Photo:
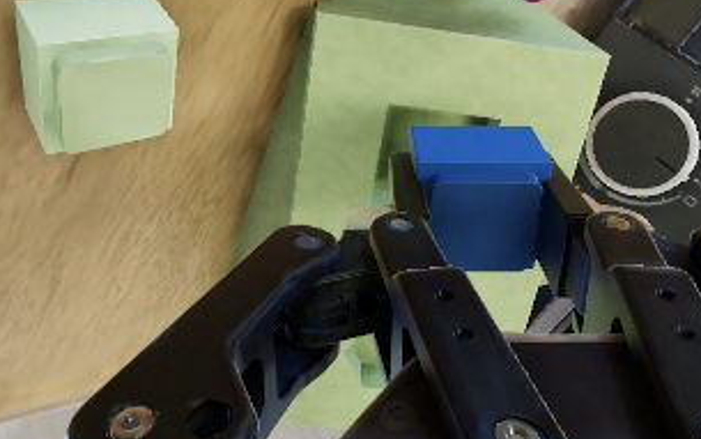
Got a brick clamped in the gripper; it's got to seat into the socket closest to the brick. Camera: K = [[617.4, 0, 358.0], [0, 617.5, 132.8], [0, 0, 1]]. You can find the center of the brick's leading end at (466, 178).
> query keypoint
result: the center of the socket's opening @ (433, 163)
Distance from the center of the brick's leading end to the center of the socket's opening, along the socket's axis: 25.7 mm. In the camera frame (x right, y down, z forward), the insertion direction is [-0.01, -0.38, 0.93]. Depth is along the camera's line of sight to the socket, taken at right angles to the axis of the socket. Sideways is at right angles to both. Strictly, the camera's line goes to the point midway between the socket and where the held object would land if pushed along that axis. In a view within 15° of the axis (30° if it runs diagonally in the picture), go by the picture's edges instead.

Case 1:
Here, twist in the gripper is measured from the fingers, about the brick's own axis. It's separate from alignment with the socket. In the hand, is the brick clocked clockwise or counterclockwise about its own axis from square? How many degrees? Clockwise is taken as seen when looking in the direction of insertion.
0°
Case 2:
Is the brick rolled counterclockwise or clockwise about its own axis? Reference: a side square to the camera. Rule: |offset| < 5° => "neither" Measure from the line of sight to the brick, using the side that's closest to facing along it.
clockwise
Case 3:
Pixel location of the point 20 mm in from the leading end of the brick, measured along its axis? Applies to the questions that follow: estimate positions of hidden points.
(479, 220)
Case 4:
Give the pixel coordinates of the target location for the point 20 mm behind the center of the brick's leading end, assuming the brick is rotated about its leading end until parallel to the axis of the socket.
(480, 214)
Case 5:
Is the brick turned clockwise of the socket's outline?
No.
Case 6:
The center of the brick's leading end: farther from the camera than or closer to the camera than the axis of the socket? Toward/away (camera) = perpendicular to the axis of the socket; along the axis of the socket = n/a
closer
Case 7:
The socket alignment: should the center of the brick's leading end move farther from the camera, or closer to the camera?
farther
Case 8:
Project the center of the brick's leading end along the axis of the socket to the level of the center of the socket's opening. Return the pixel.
(451, 141)
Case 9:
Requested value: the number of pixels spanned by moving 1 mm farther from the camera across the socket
2.8
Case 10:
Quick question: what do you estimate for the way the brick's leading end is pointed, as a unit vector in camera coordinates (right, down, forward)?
[-0.01, -0.46, 0.89]
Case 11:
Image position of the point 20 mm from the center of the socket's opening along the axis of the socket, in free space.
(442, 192)
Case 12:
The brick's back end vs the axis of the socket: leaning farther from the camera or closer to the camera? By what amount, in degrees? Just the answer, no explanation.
farther, 5°
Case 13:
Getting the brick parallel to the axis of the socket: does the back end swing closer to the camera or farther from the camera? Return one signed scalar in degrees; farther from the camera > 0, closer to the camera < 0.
-5
